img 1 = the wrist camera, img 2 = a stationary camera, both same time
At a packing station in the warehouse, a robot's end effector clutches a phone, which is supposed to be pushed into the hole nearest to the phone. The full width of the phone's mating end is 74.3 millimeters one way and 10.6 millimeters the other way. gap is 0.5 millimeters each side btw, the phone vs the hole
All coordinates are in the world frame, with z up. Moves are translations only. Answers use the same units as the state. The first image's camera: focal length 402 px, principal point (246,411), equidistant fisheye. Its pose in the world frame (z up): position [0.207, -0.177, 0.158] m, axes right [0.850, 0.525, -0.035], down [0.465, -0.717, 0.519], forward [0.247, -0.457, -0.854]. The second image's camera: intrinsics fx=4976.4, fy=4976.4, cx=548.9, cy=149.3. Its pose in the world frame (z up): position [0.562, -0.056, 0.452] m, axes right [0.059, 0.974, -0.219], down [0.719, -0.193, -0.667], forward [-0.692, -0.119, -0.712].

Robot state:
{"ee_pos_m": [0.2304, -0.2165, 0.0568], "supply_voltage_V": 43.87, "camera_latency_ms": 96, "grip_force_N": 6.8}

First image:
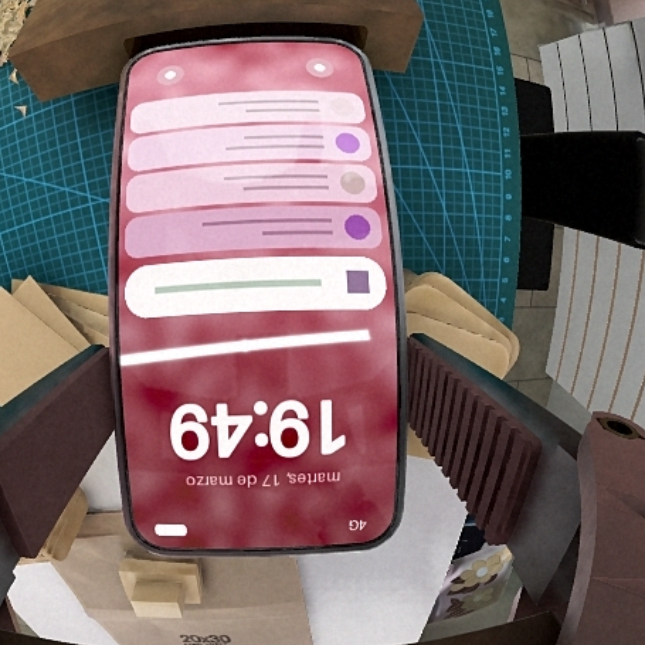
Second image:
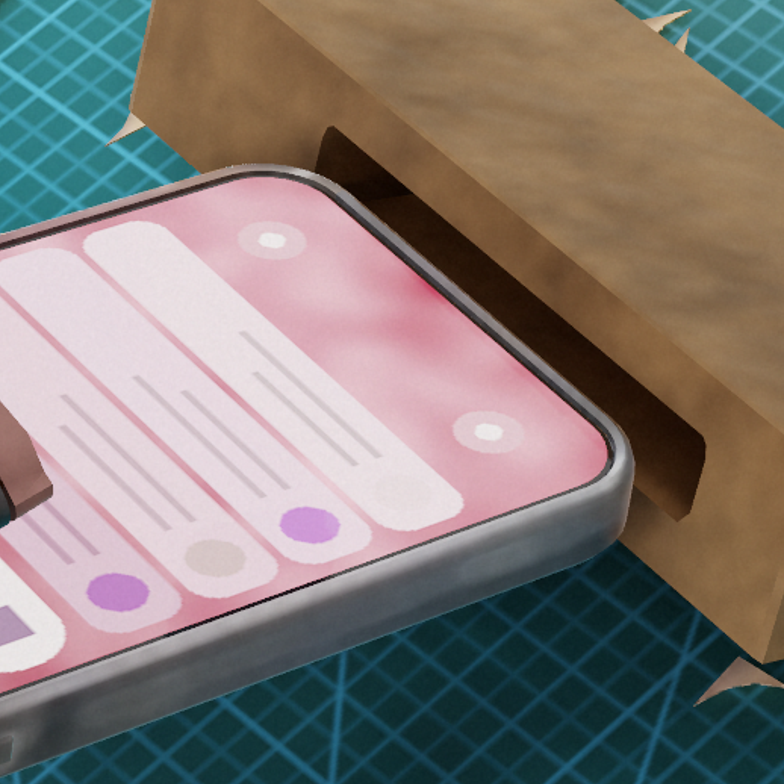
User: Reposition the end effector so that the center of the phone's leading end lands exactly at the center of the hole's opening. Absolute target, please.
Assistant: [0.2288, -0.2135, 0.0572]
